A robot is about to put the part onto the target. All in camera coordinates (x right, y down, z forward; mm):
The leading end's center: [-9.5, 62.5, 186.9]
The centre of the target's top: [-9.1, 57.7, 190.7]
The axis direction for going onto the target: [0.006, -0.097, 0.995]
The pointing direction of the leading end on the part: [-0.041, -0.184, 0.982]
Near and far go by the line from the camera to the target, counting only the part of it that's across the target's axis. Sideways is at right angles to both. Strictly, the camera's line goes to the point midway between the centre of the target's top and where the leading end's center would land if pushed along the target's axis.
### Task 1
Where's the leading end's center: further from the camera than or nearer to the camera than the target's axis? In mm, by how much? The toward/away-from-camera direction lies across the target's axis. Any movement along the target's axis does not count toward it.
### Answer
4.5 mm further
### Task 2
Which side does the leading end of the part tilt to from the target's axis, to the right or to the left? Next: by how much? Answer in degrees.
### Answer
3° left
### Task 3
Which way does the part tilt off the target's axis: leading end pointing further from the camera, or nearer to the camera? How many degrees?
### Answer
5° nearer
